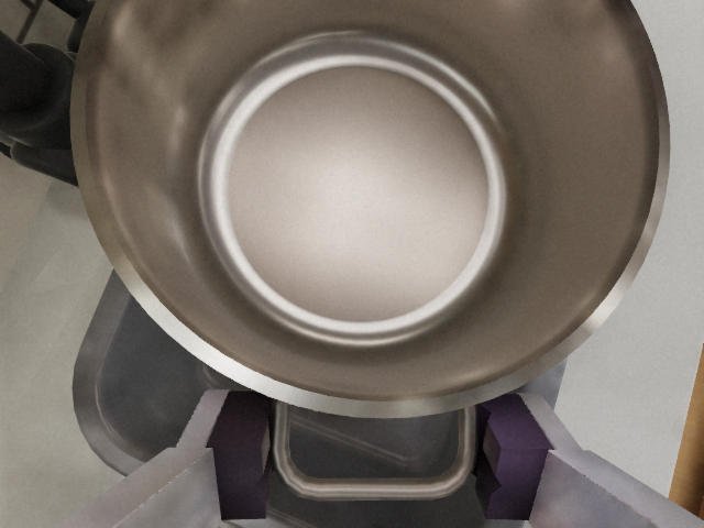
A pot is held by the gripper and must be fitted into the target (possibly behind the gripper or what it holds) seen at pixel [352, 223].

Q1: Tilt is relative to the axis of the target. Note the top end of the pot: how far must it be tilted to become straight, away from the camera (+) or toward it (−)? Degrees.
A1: 5°
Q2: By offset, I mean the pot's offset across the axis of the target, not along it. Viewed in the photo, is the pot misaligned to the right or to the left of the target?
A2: Right
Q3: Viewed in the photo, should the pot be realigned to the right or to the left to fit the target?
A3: Left
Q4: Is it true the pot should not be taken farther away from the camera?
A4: Yes
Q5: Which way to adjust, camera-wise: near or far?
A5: Near.
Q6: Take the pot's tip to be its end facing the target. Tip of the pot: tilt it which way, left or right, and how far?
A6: 9° to the right
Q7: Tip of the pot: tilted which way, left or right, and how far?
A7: 9° to the left
